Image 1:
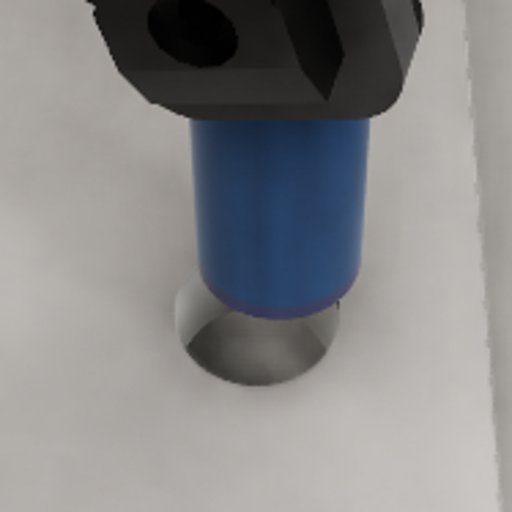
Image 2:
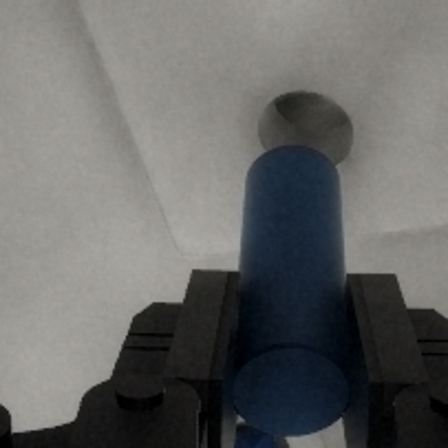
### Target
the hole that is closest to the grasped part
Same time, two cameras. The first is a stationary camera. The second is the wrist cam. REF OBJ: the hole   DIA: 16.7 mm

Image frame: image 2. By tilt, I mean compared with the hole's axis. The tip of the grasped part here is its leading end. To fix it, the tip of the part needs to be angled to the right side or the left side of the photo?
It needs to be angled to the right side.
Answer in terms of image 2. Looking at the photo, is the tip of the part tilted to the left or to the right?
To the left.
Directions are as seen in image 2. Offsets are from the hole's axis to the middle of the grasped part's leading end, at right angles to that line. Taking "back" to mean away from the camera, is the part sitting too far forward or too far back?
too far back
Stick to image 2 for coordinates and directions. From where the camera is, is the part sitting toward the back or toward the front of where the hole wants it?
back
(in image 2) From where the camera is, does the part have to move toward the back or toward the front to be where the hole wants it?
front
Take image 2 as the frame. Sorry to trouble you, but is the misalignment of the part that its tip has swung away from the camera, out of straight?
Yes
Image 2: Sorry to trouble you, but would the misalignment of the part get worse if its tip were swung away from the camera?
Yes
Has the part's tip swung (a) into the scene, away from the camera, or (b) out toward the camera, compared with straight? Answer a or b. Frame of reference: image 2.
a
